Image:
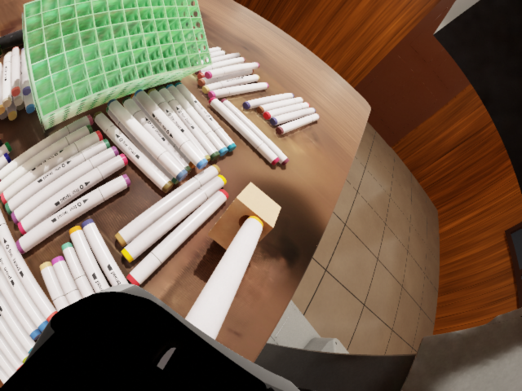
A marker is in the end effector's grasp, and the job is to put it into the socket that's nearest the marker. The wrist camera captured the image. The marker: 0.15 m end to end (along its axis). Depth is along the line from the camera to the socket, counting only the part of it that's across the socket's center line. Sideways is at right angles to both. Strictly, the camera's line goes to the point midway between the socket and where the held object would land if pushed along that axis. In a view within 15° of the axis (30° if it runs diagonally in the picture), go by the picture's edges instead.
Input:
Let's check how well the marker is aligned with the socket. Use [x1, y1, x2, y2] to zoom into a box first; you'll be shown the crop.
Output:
[190, 180, 290, 280]
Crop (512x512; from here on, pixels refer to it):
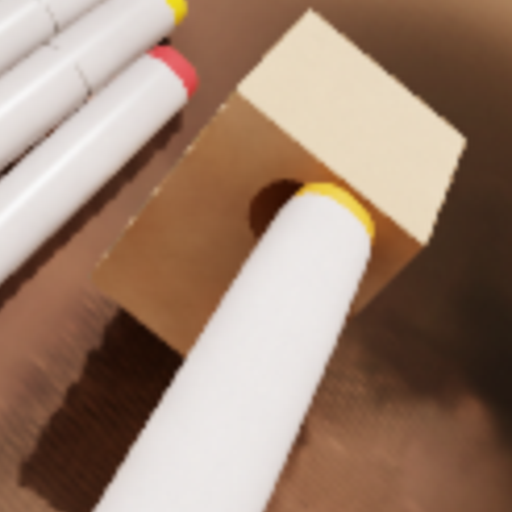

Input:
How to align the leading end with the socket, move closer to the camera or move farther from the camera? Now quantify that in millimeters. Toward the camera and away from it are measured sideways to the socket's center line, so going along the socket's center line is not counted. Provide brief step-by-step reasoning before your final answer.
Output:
Leading end at [330, 220], socket at [297, 226]
Gap along the axis ≈ 0.7 mm
Pushed straight in, it lands at [332, 218]
Its miss has a component of 23.9 px closer to the camera
Scale that way ≈ 5.36 px/mm
Offset = 23.9 / 5.36 = 4.5 mm
=> farther, 4.5 mm

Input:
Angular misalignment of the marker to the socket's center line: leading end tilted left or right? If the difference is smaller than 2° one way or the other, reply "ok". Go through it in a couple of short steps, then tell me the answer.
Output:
Leading end at [330, 220]
50 mm back along its center line: [234, 407]
If it were straight, that would be at [228, 401]
The difference has a component of 7.9 px right
At about 8.24 px/mm, that's 7.9 / 8.24 = 1.0 mm
Its back end leans asin(1.0 / 50) = 1° that way, so its leading end points left
=> ok

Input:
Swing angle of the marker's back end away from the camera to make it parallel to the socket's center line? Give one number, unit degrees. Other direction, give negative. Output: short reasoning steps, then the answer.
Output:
If it were straight, the marker would be seen about 31° from end-on
It's seen about 31° from end-on
Its back end leans 31 - 31 = 0°
=> 0

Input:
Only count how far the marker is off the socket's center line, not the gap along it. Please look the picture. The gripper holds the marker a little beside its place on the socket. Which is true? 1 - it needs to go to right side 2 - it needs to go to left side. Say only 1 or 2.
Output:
2

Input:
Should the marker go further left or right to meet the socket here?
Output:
left
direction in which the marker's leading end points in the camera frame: [0.21, -0.35, 0.91]
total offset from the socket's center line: 6.0 mm
